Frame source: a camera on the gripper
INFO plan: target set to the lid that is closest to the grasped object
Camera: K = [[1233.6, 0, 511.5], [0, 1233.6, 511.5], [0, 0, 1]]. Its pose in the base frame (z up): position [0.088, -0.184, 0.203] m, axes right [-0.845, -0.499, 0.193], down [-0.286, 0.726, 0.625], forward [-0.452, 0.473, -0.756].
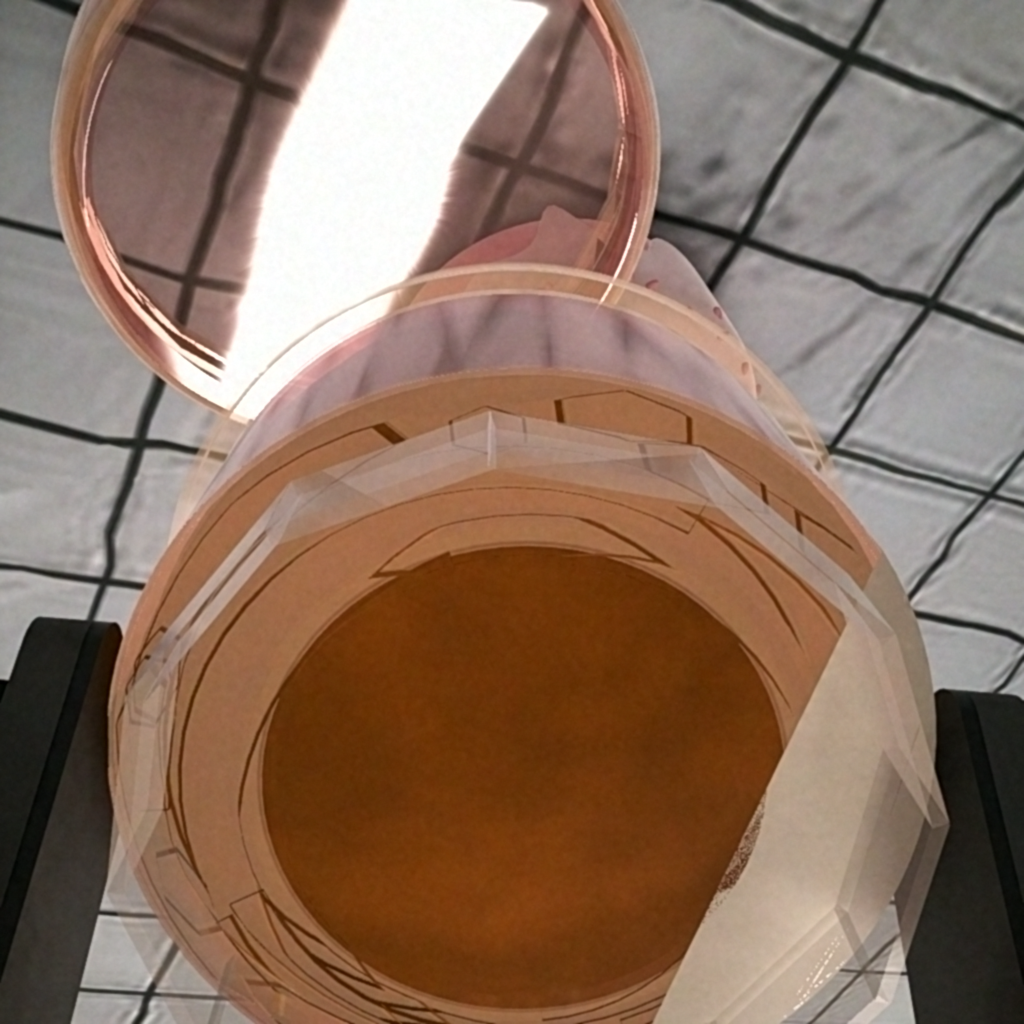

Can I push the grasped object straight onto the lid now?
No. Tilt the grasped object's back end 5.1 degrees to the right and 23.3 degrees further from the camera, pivoting on its leading end. Shift the grasped object 4 mm to the left and 41 mm nearer to the camera. Then push it straight on.

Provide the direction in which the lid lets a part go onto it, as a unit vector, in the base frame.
[0.00, 0.00, -1.00]

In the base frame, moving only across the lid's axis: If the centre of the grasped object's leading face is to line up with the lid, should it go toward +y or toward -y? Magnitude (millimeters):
-y, 28 mm

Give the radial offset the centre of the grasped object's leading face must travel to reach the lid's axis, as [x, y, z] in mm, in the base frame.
[30.2, -28.2, 0.0]

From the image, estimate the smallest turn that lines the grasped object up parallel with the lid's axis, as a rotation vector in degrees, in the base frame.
[-14, -19, 0]
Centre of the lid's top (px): [372, 206]
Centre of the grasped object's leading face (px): [512, 593]
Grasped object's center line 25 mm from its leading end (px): [517, 679]
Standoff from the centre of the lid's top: 30 mm
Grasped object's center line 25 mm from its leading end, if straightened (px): [555, 745]
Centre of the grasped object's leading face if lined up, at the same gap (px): [403, 333]
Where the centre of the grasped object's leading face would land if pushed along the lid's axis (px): [471, 452]
